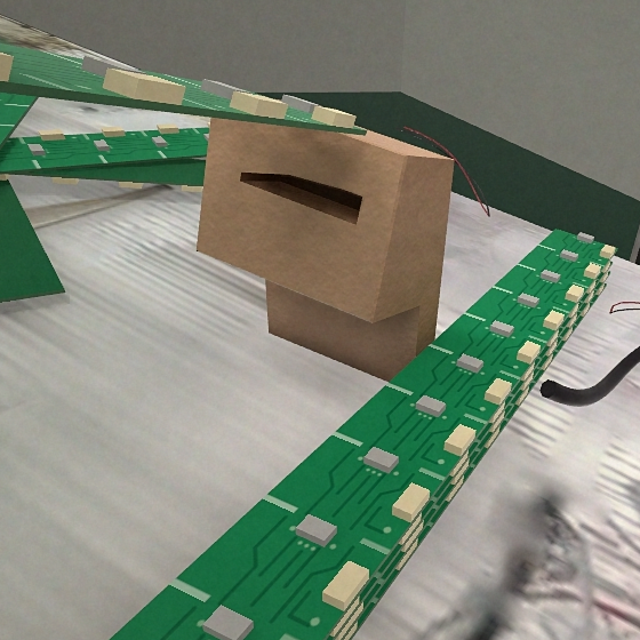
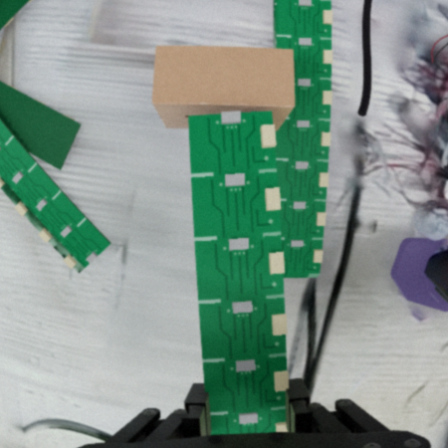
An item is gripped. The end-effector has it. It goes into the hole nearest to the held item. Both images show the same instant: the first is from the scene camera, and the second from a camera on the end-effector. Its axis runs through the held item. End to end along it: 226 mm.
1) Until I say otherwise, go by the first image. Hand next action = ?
Swing the item's back end 5 deg away from the camera, pivoting on its leading end. Move the item 18 mm down in the image and 6 mm away from the camera. Then push it straight in.
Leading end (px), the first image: (306, 108)
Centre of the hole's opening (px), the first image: (299, 188)
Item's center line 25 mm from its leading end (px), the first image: (224, 93)
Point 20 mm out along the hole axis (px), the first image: (233, 188)
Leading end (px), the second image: (230, 112)
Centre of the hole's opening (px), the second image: (225, 115)
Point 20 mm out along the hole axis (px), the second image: (224, 163)
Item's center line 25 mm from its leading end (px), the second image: (234, 181)
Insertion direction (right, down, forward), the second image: [0.02, -0.99, 0.11]
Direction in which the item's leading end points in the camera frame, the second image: [-0.06, -0.99, 0.12]
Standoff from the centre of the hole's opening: 4 mm
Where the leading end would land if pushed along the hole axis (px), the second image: (230, 102)
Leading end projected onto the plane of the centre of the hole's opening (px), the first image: (317, 110)

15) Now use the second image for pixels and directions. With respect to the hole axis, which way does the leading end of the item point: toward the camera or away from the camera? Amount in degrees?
0 deg
